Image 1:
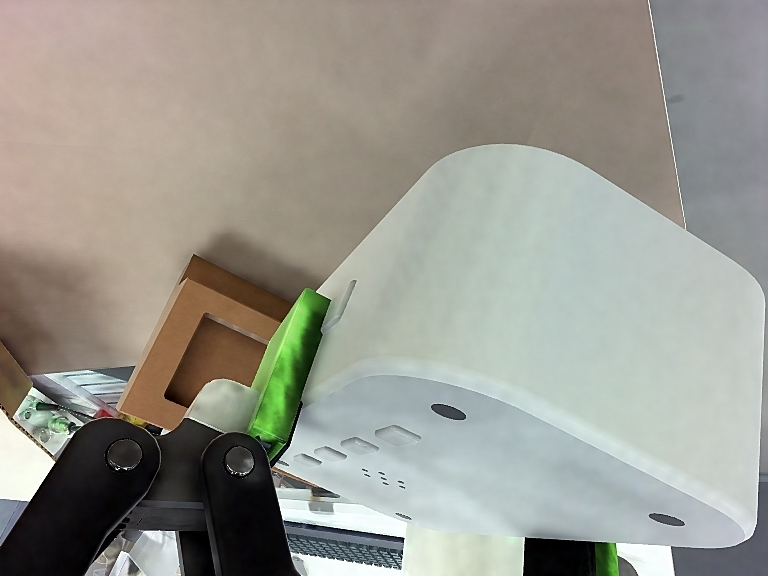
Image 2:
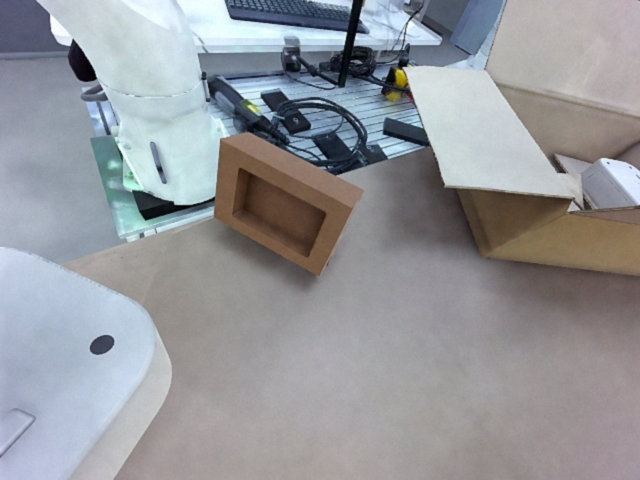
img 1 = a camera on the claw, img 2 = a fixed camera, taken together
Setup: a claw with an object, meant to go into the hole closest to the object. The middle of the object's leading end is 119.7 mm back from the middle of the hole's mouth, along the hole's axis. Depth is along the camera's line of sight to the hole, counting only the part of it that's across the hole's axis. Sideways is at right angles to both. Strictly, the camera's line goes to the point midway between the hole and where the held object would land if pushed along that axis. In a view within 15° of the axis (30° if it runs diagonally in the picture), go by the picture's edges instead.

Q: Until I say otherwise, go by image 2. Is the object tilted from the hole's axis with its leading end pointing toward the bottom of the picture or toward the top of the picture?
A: Up

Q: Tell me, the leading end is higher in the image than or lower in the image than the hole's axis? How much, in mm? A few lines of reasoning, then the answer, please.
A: Leading end at (103, 303), hole at (275, 214)
Gap along the axis ≈ 119.7 mm
Pushed straight in, it lands at (266, 197)
Its miss has a component of 19.2 px toward the top of the picture
Scale that way ≈ 1.3 px/mm
Offset = 19.2 / 1.3 = 14.8 mm
Answer: Higher, 14.8 mm

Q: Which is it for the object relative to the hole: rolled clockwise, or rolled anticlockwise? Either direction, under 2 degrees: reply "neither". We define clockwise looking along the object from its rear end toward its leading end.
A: Clockwise
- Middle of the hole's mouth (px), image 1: (251, 382)
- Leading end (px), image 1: (352, 428)
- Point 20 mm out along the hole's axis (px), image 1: (261, 383)
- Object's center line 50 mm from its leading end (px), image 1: (413, 407)
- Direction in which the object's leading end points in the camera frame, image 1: [-0.39, 0.32, 0.86]
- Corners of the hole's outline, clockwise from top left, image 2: (238, 166), (327, 212), (307, 258), (231, 216)
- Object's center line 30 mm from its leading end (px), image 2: (17, 383)
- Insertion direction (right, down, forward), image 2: [0.36, -0.48, 0.80]
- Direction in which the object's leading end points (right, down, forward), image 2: [0.30, -0.66, 0.69]
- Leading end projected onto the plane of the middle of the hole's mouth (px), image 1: (262, 409)

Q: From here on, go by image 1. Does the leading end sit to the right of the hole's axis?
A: Yes

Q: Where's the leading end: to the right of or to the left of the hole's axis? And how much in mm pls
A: Right, 5.9 mm
